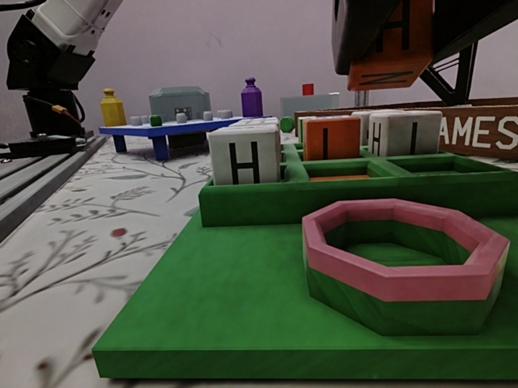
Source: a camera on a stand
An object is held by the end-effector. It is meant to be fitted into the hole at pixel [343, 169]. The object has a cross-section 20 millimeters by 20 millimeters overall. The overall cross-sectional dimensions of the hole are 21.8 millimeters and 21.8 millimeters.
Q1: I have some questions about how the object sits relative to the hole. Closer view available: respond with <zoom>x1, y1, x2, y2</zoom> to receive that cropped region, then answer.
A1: <zoom>248, 0, 518, 270</zoom>
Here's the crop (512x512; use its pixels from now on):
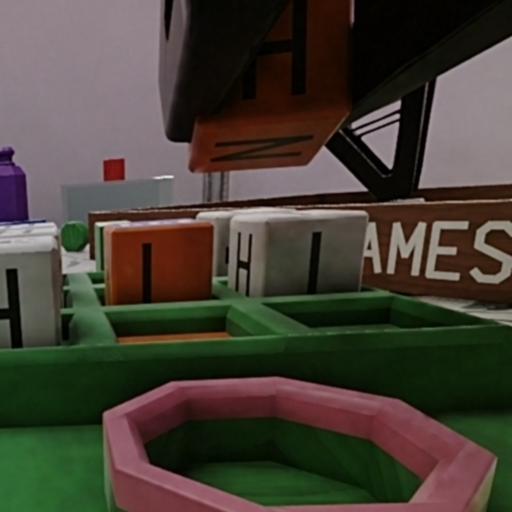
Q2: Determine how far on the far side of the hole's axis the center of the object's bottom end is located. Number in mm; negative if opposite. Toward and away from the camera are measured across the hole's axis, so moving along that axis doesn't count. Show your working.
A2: Leading end at x=258, y=149, hole at x=180, y=321
Gap along the axis ≈ 26.4 mm
Pushed straight in, it lands at x=249, y=316
Its miss has a component of 5.5 px away from the camera
Scale that way ≈ 1.29 px/mm
Offset = 5.5 / 1.29 = 4.3 mm
Answer: 4.3
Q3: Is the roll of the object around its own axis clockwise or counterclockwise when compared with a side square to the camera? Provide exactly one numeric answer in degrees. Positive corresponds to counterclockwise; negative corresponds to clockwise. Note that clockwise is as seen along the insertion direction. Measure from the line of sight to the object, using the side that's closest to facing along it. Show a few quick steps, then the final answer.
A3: Across its leading end, its midline runs from x=191, y=154 to x=330, y=144
Square to the camera, that would run from x=191, y=158 to x=332, y=139
So it's rolled about 10° counterclockwise
Answer: 10
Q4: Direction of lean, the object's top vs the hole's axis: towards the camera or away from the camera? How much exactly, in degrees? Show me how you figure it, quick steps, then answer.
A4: If it were straight, the object would be seen about 93° from end-on
It's seen about 110° from end-on
Its top leans 110 - 93 = 17° away from the camera, so its leading end points towards the camera
Answer: Away, 17°
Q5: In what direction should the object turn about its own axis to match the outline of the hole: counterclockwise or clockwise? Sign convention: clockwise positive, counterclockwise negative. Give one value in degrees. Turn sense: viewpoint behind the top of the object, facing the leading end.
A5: -10
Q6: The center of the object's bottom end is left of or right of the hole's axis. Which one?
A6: Right
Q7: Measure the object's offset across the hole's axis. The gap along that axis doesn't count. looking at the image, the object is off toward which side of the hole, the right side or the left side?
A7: the right side
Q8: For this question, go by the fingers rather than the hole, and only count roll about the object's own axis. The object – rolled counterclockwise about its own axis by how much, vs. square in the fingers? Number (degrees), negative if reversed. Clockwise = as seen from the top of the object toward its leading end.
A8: -12
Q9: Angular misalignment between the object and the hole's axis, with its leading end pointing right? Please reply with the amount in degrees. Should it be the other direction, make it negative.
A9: 1
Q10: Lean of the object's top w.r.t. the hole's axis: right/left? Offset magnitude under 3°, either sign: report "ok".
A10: ok
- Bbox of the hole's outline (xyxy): [104, 304, 280, 342]
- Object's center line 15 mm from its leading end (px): x=260, y=52
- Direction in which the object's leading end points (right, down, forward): [-0.01, 1.00, 0.01]
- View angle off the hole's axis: 77°
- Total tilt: 17°
